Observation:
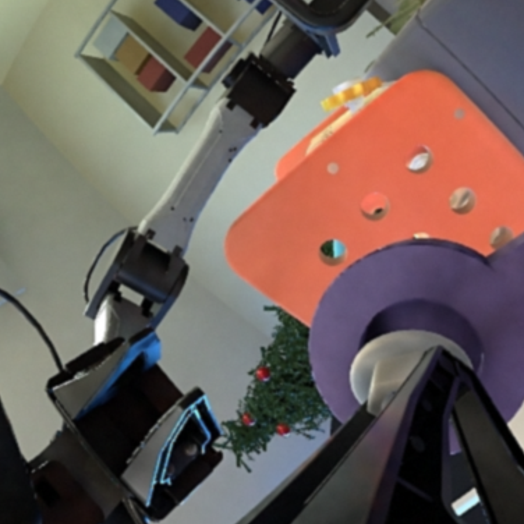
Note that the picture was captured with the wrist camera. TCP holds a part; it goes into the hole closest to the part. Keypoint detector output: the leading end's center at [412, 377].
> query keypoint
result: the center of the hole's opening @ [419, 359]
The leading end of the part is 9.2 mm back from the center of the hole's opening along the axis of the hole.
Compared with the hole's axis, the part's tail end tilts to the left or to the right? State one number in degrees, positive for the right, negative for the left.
10
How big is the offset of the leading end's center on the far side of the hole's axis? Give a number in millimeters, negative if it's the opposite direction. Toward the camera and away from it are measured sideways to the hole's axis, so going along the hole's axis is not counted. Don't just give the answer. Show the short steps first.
Leading end at [412, 377], hole at [419, 359]
Gap along the axis ≈ 9.2 mm
Pushed straight in, it lands at [415, 365]
Its miss has a component of 7.0 px further from the camera
Scale that way ≈ 3.18 px/mm
Offset = 7.0 / 3.18 = 2.2 mm
Answer: 2.2
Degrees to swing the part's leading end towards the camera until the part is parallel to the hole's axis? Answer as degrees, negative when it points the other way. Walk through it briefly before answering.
Leading end at [412, 377]
10 mm back along its center line: [411, 403]
If it were straight, that would be at [407, 392]
The difference has a component of 10.5 px further from the camera
At about 3.51 px/mm, that's 10.5 / 3.51 = 3.0 mm
Its tail end leans asin(3.0 / 10) = 17° that way, so its leading end points nearer to the camera
Answer: -17
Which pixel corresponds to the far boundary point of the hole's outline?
[403, 412]
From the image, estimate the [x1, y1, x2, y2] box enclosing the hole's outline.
[358, 298, 482, 414]
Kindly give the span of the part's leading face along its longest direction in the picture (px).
122
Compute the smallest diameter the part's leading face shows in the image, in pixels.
89
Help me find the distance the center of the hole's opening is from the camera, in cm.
12.7 cm
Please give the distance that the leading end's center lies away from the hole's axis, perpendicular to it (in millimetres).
2.3
